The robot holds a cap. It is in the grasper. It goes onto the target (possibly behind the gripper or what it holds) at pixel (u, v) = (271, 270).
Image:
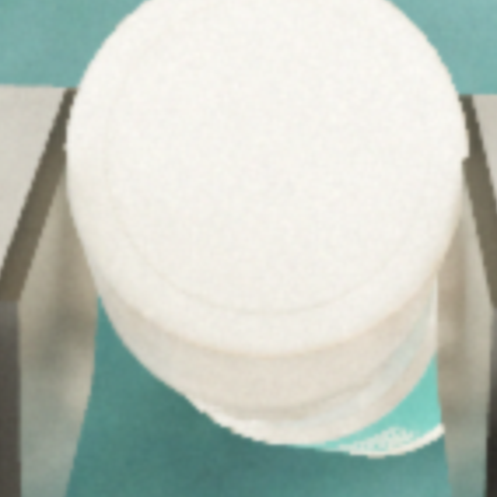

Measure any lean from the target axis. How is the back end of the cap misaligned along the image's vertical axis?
Tilted up

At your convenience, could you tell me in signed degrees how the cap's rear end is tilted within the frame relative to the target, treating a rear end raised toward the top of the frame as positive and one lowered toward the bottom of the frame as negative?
+5.4°
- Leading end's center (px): x=264, y=236
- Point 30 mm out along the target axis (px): x=202, y=224

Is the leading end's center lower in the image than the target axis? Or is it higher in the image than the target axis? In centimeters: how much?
0.2 cm higher

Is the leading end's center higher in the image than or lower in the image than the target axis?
Higher
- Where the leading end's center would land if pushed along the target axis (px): x=274, y=243
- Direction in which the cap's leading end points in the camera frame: [-0.03, 0.38, 0.93]
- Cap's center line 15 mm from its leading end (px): x=266, y=190
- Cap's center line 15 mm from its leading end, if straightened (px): x=231, y=211

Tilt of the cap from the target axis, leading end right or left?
Left

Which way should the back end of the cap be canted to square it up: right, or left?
It should be canted left.

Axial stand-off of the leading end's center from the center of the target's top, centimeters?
Hard to tell from nearly end-on: probably 0 to 1.6 cm. A look from the side would help.
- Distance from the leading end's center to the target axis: 0.2 cm
